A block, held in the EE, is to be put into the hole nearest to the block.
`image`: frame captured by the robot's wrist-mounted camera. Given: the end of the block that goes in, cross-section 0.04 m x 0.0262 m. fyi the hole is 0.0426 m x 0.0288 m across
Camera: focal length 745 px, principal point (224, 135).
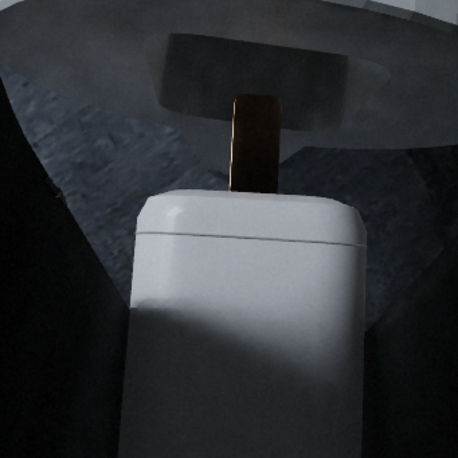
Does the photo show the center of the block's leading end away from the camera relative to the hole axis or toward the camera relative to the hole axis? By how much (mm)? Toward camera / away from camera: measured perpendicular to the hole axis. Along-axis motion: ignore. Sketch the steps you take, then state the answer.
Leading end at (257, 106), hole at (256, 92)
Gap along the axis ≈ 1.6 mm
Pushed straight in, it lands at (258, 95)
Its miss has a component of 2.9 px away from the camera
Scale that way ≈ 1.8 px/mm
Offset = 2.9 / 1.8 = 1.6 mm
=> Away, 1.6 mm
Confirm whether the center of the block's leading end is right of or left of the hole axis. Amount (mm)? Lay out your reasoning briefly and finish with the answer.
Leading end at (257, 106), hole at (256, 92)
Gap along the axis ≈ 1.6 mm
Pushed straight in, it lands at (258, 95)
Its miss has a component of 1.9 px right
Scale that way ≈ 7.33 px/mm
Offset = 1.9 / 7.33 = 0.3 mm
=> Right, 0.3 mm
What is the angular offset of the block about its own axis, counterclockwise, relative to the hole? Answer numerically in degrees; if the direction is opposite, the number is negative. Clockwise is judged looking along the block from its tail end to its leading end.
3
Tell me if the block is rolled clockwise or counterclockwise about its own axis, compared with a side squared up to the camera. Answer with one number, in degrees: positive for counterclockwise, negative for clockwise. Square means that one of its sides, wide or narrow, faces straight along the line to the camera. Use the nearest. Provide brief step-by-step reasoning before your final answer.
Across its leading end, its midline runs from (234, 105) to (279, 107)
Square to the camera, that would run from (234, 105) to (279, 107)
So it's rolled about 0°
=> 0
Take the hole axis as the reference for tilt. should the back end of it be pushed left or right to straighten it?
left
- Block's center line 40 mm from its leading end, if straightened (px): (217, 410)
